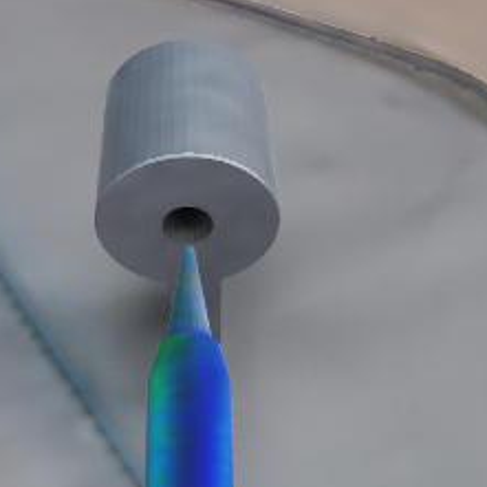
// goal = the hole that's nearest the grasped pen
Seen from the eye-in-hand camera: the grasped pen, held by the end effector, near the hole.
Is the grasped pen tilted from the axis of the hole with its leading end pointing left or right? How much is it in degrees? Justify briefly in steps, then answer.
Leading end at (188, 249)
30 mm back along its center line: (189, 421)
If it were straight, that would be at (192, 413)
The difference has a component of 3.2 px left
At about 7.63 px/mm, that's 3.2 / 7.63 = 0.4 mm
Its back end leans asin(0.4 / 30) = 1° that way, so its leading end points right
Answer: Right, 1 deg
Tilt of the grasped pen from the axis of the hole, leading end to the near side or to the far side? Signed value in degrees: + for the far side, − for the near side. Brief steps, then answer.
Leading end at (188, 249)
30 mm back along its center line: (189, 421)
If it were straight, that would be at (192, 413)
The difference has a component of 8.1 px to the far side
At about 4.08 px/mm, that's 8.1 / 4.08 = 2.0 mm
Its back end leans asin(2.0 / 30) = 4° that way, so its leading end points to the near side
Answer: -4
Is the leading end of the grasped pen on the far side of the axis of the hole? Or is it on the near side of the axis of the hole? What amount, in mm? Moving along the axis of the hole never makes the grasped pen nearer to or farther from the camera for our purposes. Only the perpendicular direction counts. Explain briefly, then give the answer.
Leading end at (188, 249), hole at (187, 225)
Gap along the axis ≈ 12.2 mm
Pushed straight in, it lands at (187, 196)
Its miss has a component of 28.6 px to the near side
Scale that way ≈ 4.37 px/mm
Offset = 28.6 / 4.37 = 6.5 mm
Answer: Near side, 6.5 mm
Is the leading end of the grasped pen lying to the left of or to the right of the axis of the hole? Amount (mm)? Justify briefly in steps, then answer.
Leading end at (188, 249), hole at (187, 225)
Gap along the axis ≈ 12.2 mm
Pushed straight in, it lands at (187, 196)
Its miss has a component of 0.7 px right
Scale that way ≈ 6.23 px/mm
Offset = 0.7 / 6.23 = 0.1 mm
Answer: Right, 0.1 mm
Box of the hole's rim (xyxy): [161, 206, 213, 242]
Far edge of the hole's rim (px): (188, 242)
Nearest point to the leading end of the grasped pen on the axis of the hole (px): (188, 277)
